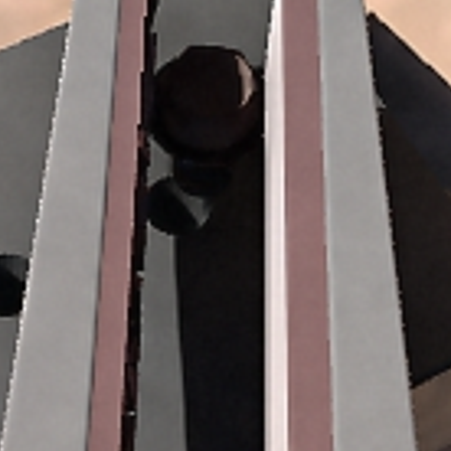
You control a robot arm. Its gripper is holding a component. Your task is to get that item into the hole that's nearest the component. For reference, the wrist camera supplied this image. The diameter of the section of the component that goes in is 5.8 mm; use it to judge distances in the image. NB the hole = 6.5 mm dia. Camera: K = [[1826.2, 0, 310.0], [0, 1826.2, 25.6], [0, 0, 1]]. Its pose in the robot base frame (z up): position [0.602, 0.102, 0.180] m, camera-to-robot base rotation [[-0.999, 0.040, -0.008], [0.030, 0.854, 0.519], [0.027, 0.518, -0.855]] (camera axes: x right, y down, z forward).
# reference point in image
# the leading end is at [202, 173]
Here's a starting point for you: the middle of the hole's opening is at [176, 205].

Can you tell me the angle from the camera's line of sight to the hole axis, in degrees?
29 deg

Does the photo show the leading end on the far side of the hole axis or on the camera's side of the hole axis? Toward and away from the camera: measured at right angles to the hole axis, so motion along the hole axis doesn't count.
far side

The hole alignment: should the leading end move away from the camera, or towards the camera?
towards

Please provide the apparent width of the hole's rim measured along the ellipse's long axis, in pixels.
68 px

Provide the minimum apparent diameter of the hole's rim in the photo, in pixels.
59 px

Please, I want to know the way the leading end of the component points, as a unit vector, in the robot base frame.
[0.11, 0.87, -0.47]

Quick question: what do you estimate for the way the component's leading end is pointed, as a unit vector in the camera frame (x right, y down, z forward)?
[-0.09, 0.51, 0.86]

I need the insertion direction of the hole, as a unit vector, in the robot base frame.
[0.11, 0.91, -0.41]

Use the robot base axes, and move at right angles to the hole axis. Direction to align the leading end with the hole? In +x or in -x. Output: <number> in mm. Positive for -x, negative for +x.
-2

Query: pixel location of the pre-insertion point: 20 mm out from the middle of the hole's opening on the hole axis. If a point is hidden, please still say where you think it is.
[185, 93]

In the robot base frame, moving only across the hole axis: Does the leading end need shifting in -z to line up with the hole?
no

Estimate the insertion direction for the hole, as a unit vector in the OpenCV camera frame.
[-0.10, 0.57, 0.82]

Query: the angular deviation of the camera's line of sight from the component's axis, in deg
26 deg

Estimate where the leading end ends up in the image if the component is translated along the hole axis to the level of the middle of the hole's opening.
[200, 186]

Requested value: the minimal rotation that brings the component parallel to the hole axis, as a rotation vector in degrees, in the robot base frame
[4, -1, 0]

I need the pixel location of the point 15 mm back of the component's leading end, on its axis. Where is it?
[209, 99]

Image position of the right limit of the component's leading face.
[232, 175]

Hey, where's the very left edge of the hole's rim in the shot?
[142, 202]

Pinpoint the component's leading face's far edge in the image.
[204, 146]

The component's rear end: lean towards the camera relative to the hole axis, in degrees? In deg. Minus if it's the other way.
4

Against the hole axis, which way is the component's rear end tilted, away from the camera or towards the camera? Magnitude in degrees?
towards, 4 deg
